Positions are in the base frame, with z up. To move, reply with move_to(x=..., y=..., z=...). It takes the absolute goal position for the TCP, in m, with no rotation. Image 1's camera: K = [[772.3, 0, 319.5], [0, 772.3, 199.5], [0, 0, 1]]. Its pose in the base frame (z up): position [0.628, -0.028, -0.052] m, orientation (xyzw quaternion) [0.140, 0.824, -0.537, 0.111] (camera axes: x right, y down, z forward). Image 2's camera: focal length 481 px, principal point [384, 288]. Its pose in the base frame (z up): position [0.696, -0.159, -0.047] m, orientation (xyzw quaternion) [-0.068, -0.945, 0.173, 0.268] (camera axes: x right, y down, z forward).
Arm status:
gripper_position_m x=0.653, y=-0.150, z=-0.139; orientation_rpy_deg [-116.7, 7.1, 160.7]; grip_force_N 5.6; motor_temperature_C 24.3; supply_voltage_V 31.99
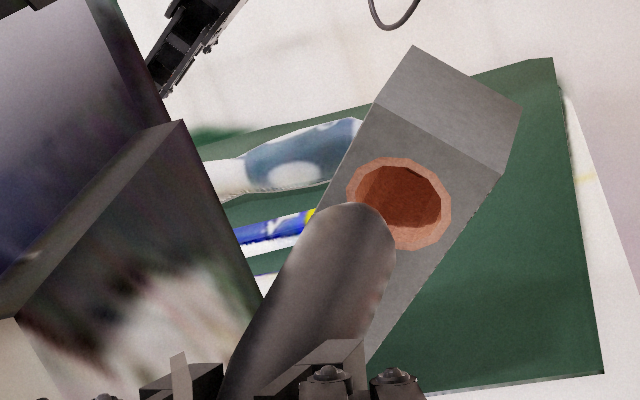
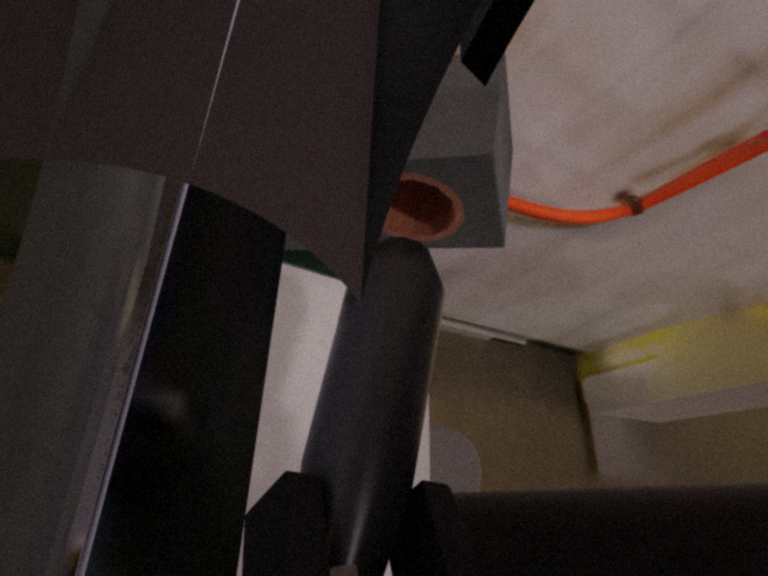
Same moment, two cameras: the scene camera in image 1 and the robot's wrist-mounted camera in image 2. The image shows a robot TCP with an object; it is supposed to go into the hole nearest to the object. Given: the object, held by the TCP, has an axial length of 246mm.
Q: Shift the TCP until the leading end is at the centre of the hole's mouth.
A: move_to(x=0.641, y=-0.166, z=-0.145)
